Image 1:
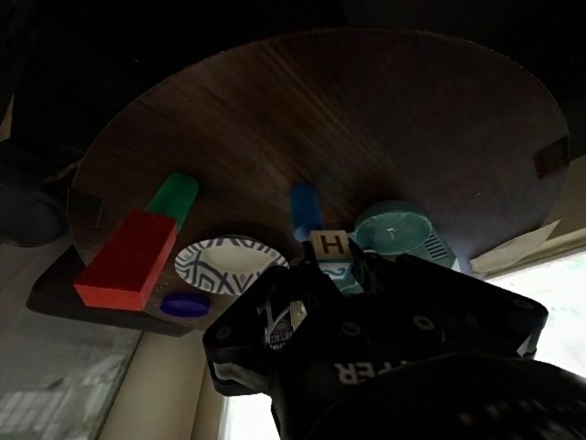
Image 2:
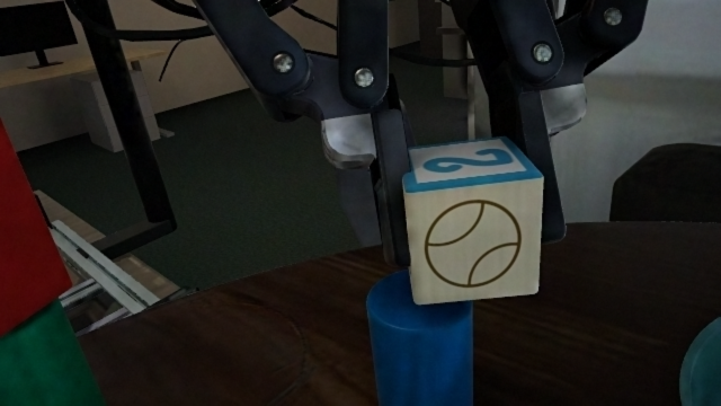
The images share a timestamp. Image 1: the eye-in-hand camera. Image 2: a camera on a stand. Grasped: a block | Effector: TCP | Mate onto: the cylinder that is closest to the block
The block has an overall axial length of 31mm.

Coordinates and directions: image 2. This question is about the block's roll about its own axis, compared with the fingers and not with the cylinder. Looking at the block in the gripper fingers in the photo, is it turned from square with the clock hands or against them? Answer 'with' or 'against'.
with
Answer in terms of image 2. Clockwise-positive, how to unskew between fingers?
-7°
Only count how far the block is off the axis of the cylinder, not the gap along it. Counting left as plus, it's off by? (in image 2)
-13 mm
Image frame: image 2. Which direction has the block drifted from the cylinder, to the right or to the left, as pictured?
It has drifted to the right.
